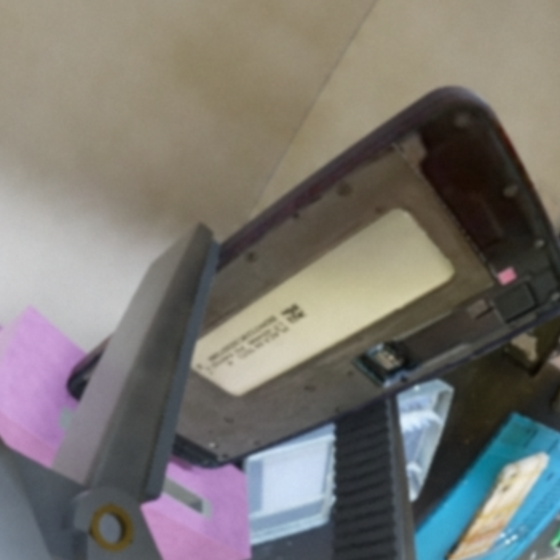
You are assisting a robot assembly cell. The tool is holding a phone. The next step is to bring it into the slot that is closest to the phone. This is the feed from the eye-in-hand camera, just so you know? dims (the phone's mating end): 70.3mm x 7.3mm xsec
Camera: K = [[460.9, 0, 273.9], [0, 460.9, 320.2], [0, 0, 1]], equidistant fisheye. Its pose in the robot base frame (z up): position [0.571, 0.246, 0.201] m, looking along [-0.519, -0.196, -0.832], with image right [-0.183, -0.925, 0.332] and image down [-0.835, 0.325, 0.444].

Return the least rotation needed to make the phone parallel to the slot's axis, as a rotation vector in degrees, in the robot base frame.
[10, 1, -9]
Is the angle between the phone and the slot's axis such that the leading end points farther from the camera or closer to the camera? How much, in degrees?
13 degrees farther
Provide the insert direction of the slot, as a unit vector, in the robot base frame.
[-0.39, 0.87, -0.32]
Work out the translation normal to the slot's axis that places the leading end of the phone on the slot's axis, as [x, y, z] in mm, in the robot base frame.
[-12.1, -1.9, 9.6]
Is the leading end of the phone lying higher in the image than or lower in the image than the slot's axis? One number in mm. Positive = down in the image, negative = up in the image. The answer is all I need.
-15.5
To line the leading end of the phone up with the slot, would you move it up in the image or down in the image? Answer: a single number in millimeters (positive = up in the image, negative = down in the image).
-15.5
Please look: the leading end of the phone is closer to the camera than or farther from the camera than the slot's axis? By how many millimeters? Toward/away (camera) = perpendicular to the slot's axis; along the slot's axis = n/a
0.6 mm closer
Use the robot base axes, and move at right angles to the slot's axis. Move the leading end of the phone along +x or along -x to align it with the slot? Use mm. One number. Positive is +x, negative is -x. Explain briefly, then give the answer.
Move down in the image ≈ 15.5 mm, along [-0.76, -0.10, 0.65]
Move farther from the camera ≈ 0.6 mm, along [-0.53, -0.49, -0.69]
x: 15.5 × -0.76 + 0.6 × -0.53 = -12.1 mm
Final answer: -12.1
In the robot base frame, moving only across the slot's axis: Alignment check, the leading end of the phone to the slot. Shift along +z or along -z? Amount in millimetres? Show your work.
Move down in the image ≈ 15.5 mm, along [-0.76, -0.10, 0.65]
Move farther from the camera ≈ 0.6 mm, along [-0.53, -0.49, -0.69]
z: 15.5 × 0.65 + 0.6 × -0.69 = 9.7 mm
Final answer: 9.7 mm +z
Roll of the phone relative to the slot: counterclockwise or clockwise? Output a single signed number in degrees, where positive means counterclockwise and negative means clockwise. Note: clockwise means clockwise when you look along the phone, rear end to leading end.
0
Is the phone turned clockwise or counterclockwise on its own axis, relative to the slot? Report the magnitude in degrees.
0 degrees
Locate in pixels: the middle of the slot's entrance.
(144, 471)
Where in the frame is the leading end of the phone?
(139, 428)
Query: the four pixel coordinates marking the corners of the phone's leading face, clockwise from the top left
(73, 379), (202, 454), (199, 470), (66, 395)
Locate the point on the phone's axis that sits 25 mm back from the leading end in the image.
(178, 407)
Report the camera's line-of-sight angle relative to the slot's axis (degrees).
50
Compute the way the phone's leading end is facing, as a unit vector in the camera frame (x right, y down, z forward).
[-0.74, 0.45, 0.51]
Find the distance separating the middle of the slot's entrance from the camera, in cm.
18.3 cm
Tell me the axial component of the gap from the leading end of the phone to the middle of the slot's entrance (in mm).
7.7
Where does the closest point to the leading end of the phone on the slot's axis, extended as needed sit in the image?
(158, 465)
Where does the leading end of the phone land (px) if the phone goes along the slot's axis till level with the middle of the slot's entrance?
(125, 435)
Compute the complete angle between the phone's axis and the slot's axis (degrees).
13
